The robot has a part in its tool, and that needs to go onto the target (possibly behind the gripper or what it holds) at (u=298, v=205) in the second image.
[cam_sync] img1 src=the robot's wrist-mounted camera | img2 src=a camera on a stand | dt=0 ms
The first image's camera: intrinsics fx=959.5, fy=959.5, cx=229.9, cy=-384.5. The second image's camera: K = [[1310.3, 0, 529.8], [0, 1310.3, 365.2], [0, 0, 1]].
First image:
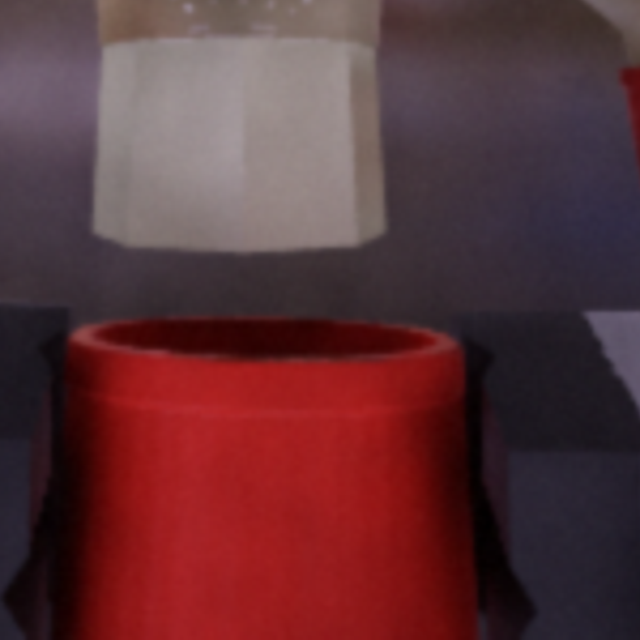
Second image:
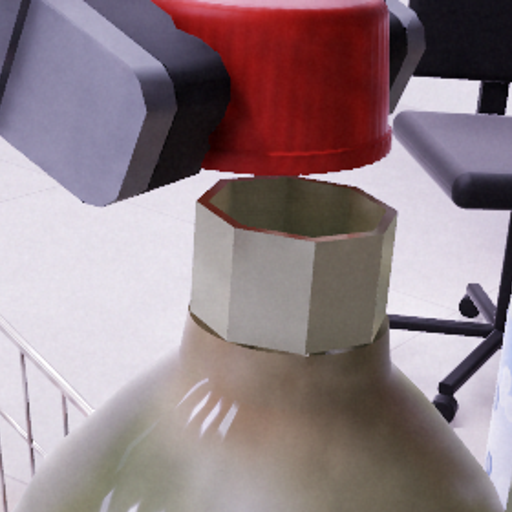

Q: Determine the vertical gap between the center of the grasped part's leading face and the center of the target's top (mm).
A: 6.1 mm

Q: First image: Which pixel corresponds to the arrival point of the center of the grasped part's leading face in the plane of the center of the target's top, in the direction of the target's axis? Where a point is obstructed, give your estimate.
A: x=262, y=242

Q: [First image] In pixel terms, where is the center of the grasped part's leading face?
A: x=263, y=334

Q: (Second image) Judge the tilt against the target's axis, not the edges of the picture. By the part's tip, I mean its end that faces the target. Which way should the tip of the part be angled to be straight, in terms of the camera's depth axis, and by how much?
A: Away from the camera, 2°

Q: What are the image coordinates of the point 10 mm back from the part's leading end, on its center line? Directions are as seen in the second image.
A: x=269, y=64

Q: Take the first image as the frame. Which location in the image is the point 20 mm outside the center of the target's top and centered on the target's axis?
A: x=238, y=538

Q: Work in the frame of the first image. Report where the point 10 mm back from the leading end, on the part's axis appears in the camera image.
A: x=263, y=506

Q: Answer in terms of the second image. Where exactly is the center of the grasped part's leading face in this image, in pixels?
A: x=269, y=143

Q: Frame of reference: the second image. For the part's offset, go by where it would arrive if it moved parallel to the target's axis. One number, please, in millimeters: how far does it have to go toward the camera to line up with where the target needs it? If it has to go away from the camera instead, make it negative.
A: +5.3 mm

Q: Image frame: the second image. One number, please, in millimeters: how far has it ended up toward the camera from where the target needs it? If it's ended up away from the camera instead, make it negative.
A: -5.3 mm

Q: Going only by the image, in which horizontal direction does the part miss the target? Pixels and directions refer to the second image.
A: Leftward

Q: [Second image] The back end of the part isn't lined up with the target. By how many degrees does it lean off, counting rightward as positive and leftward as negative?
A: -4°

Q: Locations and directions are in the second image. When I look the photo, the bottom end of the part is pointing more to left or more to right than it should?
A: right

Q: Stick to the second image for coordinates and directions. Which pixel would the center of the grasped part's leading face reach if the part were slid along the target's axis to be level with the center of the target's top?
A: x=266, y=189

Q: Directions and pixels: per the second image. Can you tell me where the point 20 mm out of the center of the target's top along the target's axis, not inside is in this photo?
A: x=311, y=48

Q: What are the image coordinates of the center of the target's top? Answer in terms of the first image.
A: x=237, y=233
